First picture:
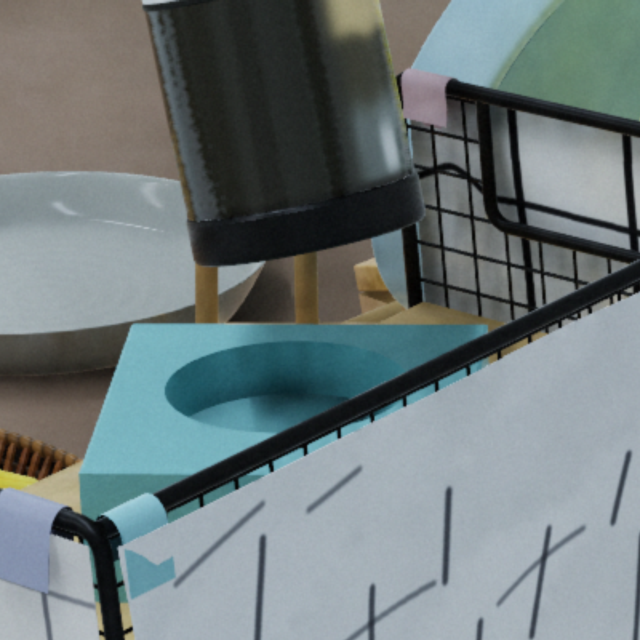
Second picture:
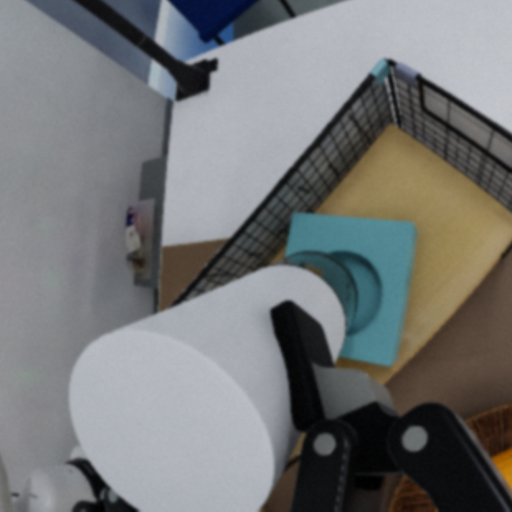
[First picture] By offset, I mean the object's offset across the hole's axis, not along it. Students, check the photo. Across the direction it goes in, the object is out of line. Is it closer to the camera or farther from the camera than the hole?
Farther
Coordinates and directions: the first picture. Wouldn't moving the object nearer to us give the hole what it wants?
Yes
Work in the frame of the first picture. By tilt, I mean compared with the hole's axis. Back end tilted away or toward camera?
away
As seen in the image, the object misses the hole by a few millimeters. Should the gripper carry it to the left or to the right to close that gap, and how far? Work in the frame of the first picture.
To the left, 7 mm
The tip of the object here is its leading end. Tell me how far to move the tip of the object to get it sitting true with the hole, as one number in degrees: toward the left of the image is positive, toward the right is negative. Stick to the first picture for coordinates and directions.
10°
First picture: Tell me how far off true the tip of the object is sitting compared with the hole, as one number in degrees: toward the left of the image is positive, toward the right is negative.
-10°
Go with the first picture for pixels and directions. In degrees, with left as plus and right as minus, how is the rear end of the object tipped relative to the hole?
+10°
